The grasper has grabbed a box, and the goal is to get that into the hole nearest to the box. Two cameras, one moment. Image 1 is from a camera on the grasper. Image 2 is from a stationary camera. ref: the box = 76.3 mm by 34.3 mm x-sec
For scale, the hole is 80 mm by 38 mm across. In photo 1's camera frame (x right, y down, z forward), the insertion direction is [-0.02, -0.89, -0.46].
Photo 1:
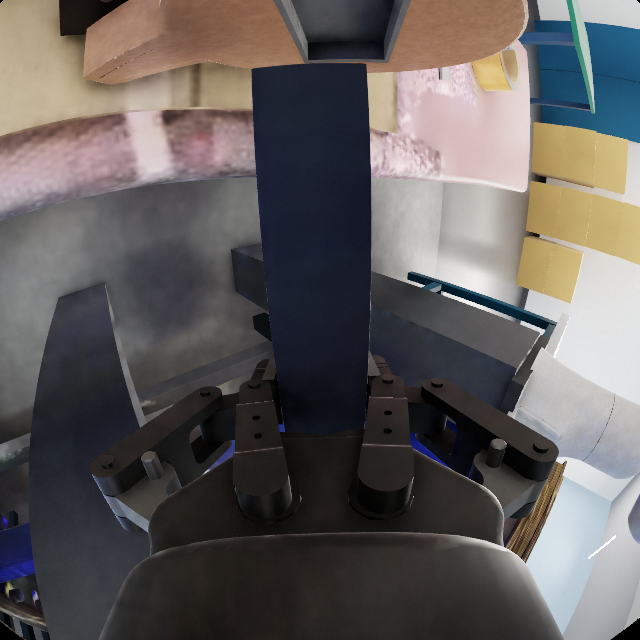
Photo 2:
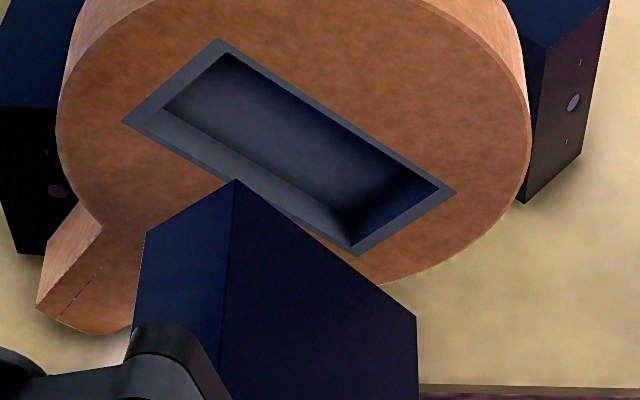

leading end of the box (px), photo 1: (309, 95)
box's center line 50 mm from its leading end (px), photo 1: (314, 209)
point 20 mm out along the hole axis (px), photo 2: (292, 212)
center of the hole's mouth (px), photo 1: (344, 26)
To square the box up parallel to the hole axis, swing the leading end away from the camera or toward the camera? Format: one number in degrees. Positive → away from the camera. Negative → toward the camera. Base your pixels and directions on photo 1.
-2
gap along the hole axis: 27.7 mm
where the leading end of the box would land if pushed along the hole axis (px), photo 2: (288, 200)
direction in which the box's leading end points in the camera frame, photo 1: [-0.04, -0.90, -0.42]
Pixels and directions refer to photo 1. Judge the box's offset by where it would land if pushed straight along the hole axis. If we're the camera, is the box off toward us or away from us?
away from us
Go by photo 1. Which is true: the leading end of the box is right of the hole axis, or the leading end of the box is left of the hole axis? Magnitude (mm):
left, 14.3 mm
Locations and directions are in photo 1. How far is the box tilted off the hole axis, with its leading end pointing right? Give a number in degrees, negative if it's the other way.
-1
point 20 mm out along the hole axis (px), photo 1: (346, 69)
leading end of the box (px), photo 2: (285, 275)
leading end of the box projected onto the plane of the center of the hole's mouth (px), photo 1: (308, 38)
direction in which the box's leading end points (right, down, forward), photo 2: [0.02, -0.74, 0.67]
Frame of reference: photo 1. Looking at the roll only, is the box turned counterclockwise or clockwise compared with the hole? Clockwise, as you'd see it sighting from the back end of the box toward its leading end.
clockwise
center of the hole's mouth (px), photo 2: (293, 157)
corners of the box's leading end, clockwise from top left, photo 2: (144, 232), (236, 176), (417, 316), (327, 359)
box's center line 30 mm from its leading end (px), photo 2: (281, 363)
